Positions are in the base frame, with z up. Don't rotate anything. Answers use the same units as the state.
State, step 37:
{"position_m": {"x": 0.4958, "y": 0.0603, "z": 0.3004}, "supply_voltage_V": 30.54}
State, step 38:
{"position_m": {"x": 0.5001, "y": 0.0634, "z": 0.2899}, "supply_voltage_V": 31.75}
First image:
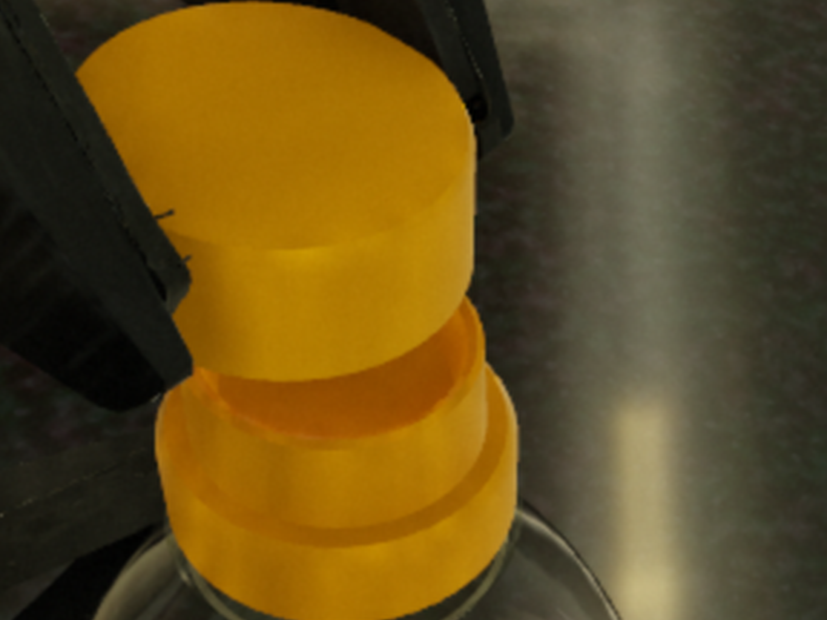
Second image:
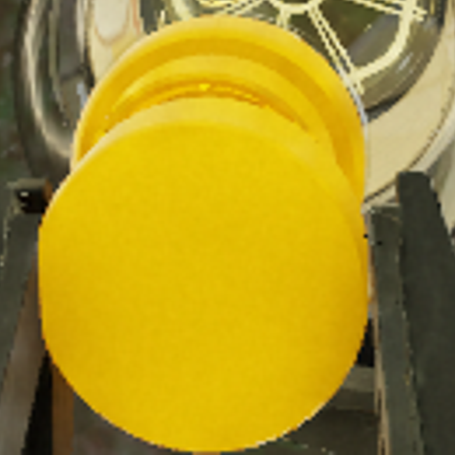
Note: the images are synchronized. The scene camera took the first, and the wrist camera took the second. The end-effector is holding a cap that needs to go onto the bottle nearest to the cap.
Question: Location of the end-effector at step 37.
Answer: {"x": 0.4958, "y": 0.0603, "z": 0.3004}

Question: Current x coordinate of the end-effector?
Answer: 0.5001
